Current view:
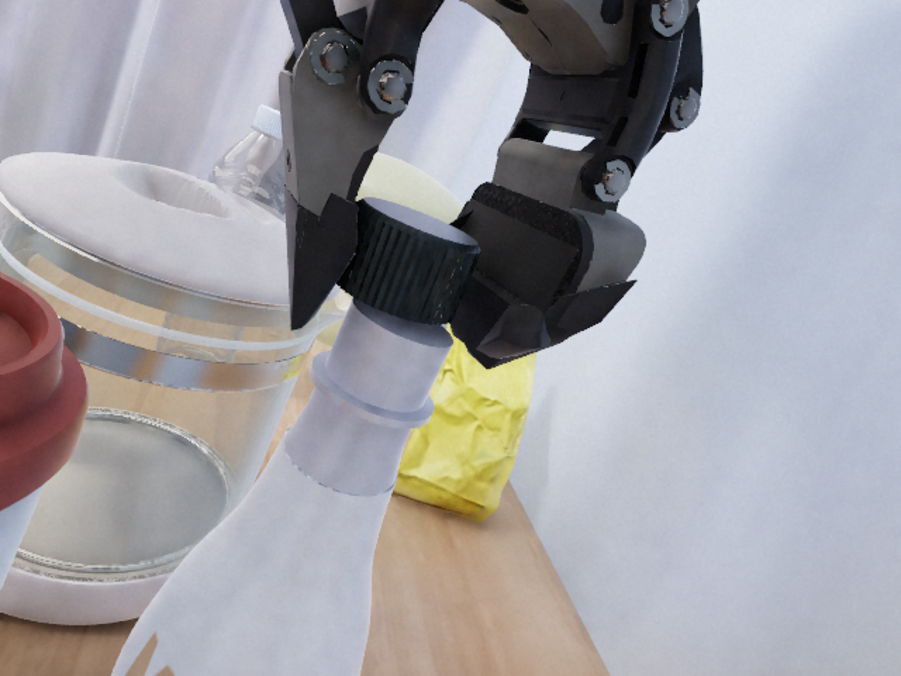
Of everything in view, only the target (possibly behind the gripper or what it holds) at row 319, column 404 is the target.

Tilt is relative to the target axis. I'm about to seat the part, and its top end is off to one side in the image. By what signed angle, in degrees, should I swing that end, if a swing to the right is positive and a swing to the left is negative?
3°
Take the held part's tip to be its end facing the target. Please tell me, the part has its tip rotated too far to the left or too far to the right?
Too far to the right.
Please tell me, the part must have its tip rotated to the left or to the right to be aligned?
To the left.
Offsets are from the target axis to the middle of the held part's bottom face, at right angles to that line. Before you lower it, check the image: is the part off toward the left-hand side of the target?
Yes
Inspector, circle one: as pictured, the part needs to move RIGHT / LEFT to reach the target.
Right
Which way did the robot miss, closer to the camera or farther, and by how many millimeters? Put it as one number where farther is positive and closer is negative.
+5.7 mm
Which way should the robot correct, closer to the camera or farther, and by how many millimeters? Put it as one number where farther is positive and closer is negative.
-5.7 mm
